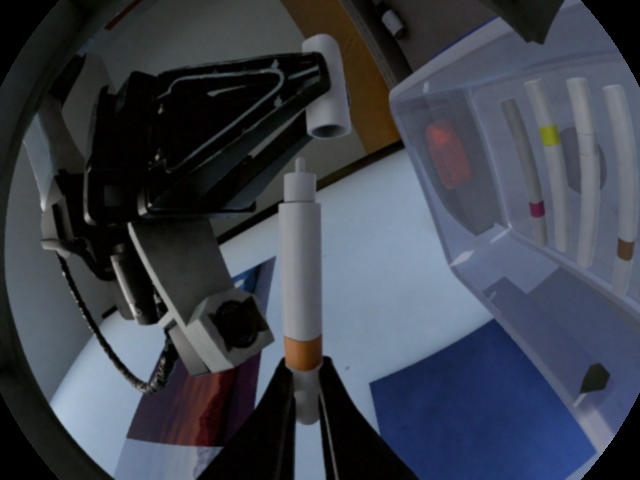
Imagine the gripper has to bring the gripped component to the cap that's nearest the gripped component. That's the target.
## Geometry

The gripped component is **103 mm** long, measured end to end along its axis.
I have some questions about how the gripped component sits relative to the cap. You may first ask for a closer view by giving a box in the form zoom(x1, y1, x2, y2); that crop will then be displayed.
zoom(200, 70, 420, 290)
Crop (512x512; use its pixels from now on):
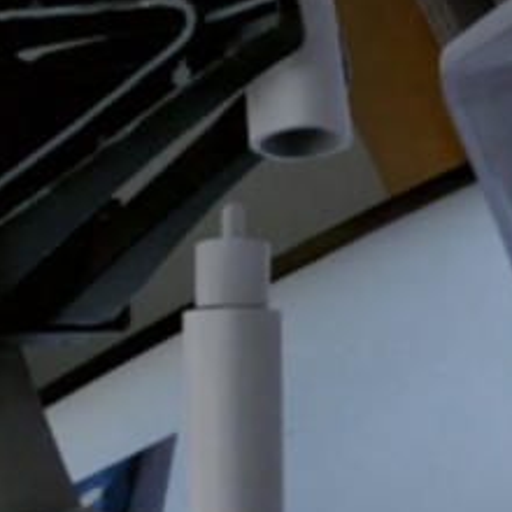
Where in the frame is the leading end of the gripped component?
(232, 202)
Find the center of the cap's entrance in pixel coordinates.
(301, 143)
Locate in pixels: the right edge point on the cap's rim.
(342, 141)
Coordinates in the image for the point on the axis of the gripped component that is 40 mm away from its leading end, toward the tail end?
(236, 483)
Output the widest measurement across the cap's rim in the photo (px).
83 px
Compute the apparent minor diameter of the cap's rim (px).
29 px
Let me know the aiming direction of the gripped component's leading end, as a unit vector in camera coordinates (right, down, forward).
[-0.01, -1.00, -0.08]
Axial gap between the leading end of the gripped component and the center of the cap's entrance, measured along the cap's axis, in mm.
6 mm
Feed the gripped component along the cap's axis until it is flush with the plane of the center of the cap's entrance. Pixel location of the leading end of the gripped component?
(230, 164)
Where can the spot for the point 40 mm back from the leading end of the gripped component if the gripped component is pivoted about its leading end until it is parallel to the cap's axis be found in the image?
(254, 483)
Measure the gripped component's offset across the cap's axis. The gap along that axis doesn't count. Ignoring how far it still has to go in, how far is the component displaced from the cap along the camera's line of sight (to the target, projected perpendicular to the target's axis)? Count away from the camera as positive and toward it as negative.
+6 mm
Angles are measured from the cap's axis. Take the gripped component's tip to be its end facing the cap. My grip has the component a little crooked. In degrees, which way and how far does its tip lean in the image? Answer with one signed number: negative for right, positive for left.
-4°
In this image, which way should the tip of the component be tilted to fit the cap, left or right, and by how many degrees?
Left, 4 degrees
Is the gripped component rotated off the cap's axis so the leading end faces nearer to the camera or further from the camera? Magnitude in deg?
0°
